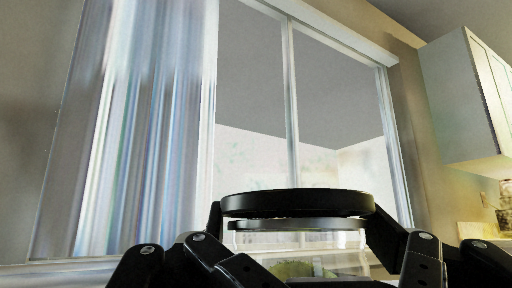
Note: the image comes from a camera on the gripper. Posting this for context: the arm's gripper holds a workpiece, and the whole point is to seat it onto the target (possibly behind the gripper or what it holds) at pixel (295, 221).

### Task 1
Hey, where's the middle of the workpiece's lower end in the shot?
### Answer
(295, 215)
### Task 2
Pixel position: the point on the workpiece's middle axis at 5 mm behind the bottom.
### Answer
(294, 206)
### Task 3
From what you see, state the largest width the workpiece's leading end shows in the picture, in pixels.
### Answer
156 px
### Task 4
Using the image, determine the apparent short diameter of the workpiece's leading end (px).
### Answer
10 px
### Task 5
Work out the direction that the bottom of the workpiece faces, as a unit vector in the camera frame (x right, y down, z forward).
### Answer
[0.01, 0.95, -0.31]
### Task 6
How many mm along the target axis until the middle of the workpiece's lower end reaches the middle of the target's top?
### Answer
2.6 mm
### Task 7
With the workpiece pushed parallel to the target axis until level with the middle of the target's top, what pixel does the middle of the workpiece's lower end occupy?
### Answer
(295, 220)
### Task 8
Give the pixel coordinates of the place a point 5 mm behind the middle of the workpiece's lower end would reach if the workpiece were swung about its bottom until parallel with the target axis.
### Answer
(294, 206)
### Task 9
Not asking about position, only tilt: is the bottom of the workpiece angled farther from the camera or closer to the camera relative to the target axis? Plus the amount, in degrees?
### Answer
0°
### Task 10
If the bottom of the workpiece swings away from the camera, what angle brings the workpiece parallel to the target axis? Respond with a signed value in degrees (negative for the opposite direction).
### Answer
0
